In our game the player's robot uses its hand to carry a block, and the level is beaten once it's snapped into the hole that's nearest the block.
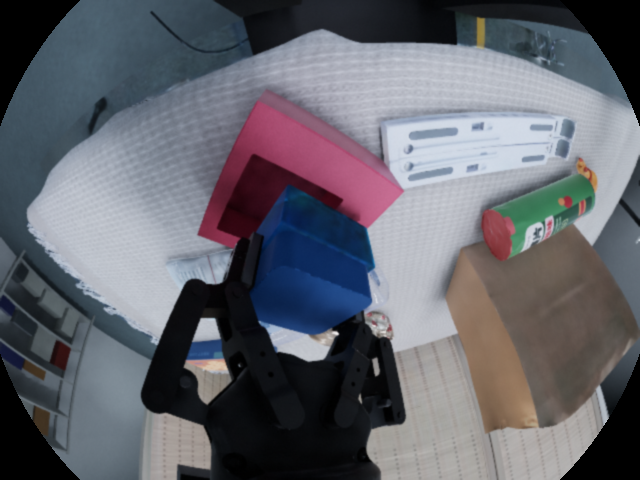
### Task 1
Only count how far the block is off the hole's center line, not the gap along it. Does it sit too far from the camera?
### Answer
Yes.

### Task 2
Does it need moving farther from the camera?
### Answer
No.

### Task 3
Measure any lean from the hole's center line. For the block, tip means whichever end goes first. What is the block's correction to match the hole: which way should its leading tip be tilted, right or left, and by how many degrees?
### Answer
Left, 5.1 degrees

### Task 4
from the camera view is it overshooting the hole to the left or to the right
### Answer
to the right
